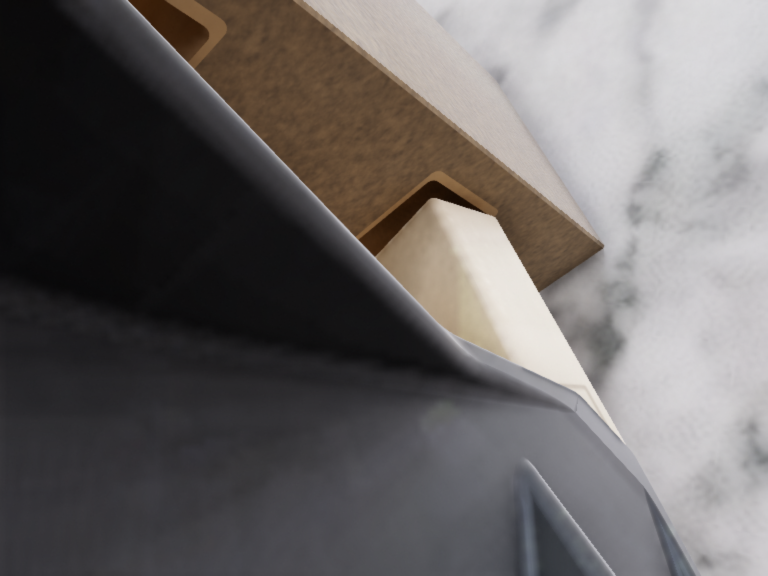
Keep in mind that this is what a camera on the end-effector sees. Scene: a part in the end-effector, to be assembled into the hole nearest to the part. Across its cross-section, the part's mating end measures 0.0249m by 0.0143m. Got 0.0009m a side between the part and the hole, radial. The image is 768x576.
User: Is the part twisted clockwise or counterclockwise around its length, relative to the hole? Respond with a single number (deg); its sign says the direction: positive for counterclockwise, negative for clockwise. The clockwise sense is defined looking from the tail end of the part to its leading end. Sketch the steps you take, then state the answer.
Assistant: Across its leading end, its midline runs from [362, 308] to [465, 204]
Matched to the hole, that would run from [352, 306] to [475, 209]
So it's rolled about 11° counterclockwise
Answer: +11

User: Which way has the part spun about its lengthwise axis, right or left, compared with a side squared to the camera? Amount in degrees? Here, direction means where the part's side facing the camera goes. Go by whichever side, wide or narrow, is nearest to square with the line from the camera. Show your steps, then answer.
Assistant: Across its leading end, its midline runs from [362, 308] to [465, 204]
Square to the camera, that would run from [336, 294] to [486, 224]
So it's rolled about 35° left
Answer: 35 deg left

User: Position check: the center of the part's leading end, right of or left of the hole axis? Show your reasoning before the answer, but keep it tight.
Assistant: Leading end at [410, 259], hole at [395, 252]
Gap along the axis ≈ 2.3 mm
Pushed straight in, it lands at [405, 248]
Its miss has a component of 10.8 px right
Scale that way ≈ 6.59 px/mm
Offset = 10.8 / 6.59 = 1.6 mm
Answer: right

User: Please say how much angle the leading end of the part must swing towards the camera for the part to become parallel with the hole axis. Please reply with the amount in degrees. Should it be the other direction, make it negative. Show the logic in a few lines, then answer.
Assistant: If it were straight, the part would be seen about 58° from end-on
It's seen about 57° from end-on
Its tail end leans 58 - 57 = 1° towards the camera, so its leading end points away from the camera
Answer: +1
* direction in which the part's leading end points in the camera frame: [-0.34, -0.79, 0.52]
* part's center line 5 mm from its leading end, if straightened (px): [422, 286]
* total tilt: 1 deg
